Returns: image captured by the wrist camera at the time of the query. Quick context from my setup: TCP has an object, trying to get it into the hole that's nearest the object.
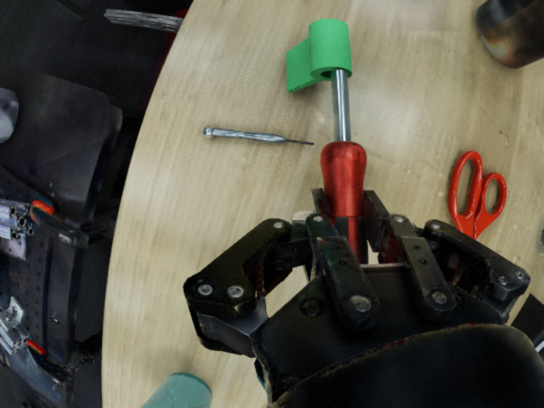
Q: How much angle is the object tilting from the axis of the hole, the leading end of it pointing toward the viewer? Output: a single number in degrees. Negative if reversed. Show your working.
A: If it were straight, the object would be seen about 69° from end-on
It's seen about 62° from end-on
Its rear end leans 69 - 62 = 7° toward the viewer, so its leading end points away from the viewer
Final answer: -7
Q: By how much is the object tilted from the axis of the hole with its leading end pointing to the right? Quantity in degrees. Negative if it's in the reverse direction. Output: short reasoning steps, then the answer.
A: Leading end at (338, 73)
50 mm back along its center line: (343, 146)
If it were straight, that would be at (341, 147)
The difference has a component of 1.7 px to the right
At about 1.6 px/mm, that's 1.7 / 1.6 = 1.1 mm
Its rear end leans asin(1.1 / 50) = 1° that way, so its leading end points to the left
Final answer: -1
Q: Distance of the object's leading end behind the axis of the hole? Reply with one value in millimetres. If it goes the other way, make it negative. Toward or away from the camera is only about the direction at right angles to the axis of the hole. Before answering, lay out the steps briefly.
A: Leading end at (338, 73), hole at (331, 74)
Gap along the axis ≈ 1.6 mm
Pushed straight in, it lands at (338, 70)
Its miss has a component of 3.4 px toward the viewer
Scale that way ≈ 0.52 px/mm
Offset = 3.4 / 0.52 = 6.5 mm
Final answer: -6.5
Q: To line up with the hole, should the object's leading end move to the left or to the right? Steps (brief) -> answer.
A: Leading end at (338, 73), hole at (331, 74)
Gap along the axis ≈ 1.6 mm
Pushed straight in, it lands at (338, 70)
Its miss has a component of 7.7 px to the right
Scale that way ≈ 1.49 px/mm
Offset = 7.7 / 1.49 = 5.2 mm
Final answer: left
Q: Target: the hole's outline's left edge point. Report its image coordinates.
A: (320, 74)
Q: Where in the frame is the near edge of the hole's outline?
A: (330, 70)
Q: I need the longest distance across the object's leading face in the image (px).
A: 16 px
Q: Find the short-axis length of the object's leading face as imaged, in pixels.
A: 7 px
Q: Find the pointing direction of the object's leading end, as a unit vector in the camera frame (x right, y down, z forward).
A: [0.00, -1.00, 0.02]
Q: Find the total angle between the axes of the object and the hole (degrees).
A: 7°
